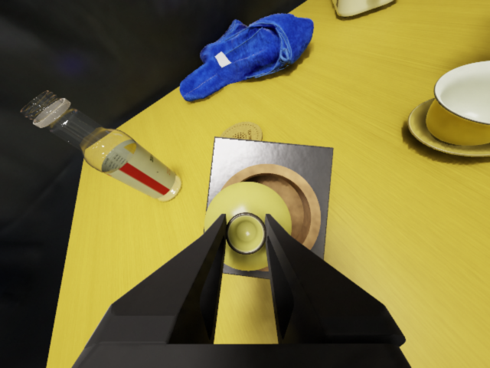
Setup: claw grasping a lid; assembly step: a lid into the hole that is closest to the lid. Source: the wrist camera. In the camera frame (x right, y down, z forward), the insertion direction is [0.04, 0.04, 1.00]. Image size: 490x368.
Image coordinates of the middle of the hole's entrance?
[266, 216]
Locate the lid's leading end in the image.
[247, 224]
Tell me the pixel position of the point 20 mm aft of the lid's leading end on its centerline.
[246, 229]
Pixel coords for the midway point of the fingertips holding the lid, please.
[245, 220]
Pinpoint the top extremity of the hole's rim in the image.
[266, 173]
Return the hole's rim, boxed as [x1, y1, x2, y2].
[223, 173, 310, 261]
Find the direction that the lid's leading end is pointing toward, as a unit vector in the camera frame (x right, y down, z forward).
[0.05, 0.07, 1.00]
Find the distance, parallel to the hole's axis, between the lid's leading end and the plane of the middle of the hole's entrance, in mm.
Can't tell exactly when looking along the axis: probably 0 to 5 mm. A side view would settle it.
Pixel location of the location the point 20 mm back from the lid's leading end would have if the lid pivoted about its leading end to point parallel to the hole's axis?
[246, 230]
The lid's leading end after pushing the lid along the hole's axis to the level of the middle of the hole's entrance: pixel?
[247, 224]
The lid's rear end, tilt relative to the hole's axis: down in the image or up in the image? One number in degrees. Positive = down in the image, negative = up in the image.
-2
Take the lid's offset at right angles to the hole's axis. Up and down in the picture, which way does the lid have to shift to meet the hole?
Up
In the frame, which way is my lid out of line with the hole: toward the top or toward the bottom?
bottom
